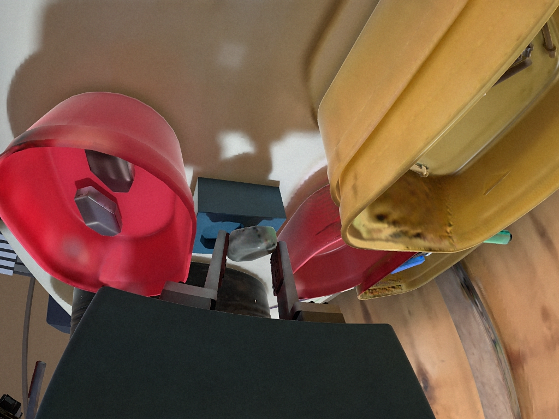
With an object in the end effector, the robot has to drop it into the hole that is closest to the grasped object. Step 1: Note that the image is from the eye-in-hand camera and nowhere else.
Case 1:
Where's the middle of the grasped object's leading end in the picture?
(249, 234)
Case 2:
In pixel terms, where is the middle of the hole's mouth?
(221, 236)
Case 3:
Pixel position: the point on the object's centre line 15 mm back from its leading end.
(251, 253)
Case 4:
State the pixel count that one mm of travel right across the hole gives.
1.2
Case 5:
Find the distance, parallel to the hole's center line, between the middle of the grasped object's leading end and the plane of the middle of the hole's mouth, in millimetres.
13.8 mm
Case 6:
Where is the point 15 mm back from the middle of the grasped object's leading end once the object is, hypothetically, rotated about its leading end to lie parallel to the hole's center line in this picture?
(251, 252)
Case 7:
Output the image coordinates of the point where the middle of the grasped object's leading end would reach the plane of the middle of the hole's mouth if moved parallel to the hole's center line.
(246, 218)
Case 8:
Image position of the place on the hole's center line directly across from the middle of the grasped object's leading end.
(222, 251)
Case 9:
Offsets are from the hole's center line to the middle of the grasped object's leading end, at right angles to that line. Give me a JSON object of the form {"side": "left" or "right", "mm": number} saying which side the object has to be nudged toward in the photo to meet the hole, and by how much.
{"side": "left", "mm": 22.0}
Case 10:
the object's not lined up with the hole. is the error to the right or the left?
to the right
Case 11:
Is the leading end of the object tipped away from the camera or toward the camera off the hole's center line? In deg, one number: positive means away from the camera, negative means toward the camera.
-11.8
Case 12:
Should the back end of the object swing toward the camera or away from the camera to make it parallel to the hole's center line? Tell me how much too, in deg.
Toward, 11.8 deg
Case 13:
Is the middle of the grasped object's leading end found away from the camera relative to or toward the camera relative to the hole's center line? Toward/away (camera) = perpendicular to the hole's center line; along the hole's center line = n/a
Toward
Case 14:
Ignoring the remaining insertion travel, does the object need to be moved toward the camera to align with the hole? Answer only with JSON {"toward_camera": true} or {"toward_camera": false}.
{"toward_camera": false}
